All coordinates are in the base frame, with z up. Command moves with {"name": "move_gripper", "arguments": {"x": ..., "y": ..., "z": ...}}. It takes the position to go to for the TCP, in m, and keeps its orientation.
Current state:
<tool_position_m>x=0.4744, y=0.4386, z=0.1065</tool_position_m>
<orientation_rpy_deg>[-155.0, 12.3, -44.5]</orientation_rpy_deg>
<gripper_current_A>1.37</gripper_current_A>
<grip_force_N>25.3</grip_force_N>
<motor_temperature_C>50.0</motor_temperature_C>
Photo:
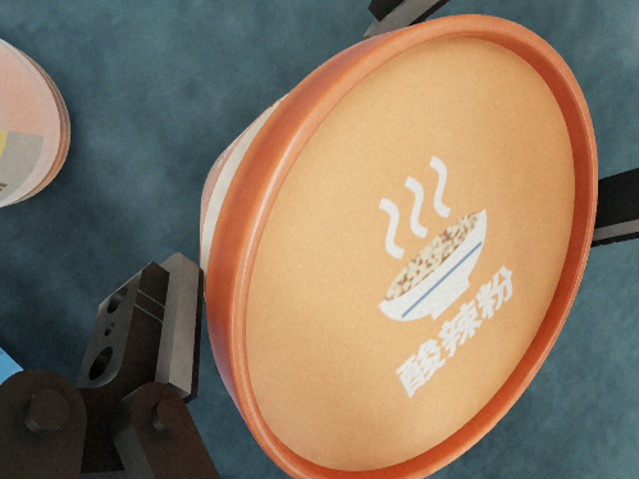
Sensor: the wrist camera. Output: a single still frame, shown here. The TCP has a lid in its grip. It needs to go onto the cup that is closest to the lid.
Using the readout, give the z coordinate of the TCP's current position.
0.1065 m
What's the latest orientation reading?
[-155.0, 12.3, -44.5]
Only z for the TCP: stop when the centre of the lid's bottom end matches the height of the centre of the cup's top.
{"name": "move_gripper", "arguments": {"x": 0.4744, "y": 0.4386, "z": 0.0914}}
